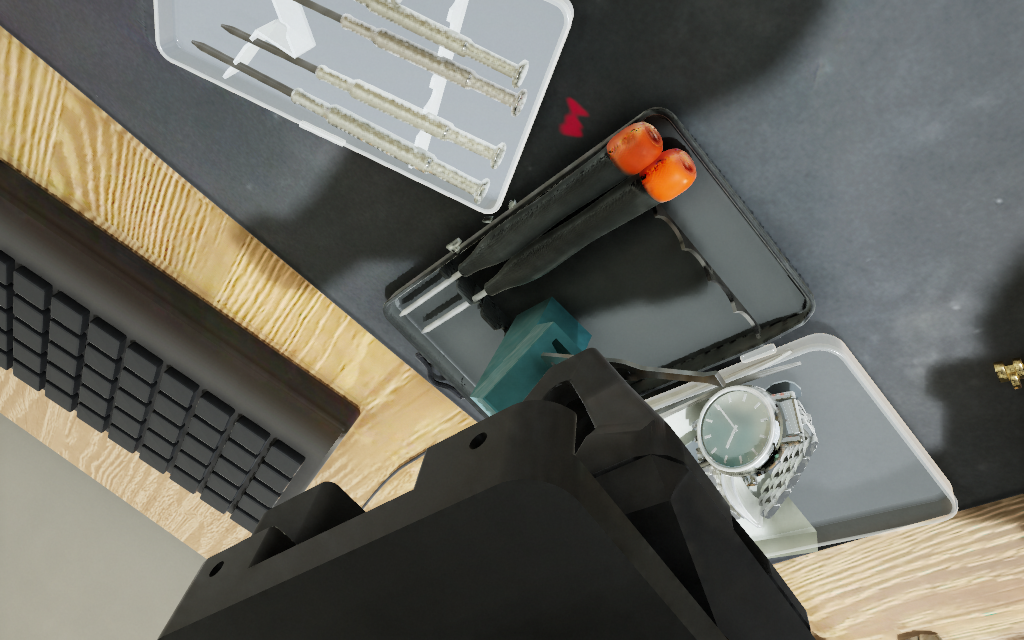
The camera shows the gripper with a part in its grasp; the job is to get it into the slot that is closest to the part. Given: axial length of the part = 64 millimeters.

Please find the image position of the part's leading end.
[546, 362]
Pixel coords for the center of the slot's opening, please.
[562, 351]
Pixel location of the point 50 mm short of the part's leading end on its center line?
[673, 374]
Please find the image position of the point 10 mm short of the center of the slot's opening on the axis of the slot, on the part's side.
[575, 350]
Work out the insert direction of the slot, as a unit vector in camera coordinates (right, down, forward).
[-0.30, 0.07, 0.95]
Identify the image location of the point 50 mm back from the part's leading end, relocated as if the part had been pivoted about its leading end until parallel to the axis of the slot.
[627, 359]
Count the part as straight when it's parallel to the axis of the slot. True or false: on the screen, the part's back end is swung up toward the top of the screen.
False
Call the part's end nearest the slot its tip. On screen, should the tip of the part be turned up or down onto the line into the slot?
down
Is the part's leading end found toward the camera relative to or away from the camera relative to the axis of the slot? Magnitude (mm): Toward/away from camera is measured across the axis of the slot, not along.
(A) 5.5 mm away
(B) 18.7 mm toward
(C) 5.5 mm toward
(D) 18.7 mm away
C
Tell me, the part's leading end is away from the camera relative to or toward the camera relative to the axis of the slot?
toward
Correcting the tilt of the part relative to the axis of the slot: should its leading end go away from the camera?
yes
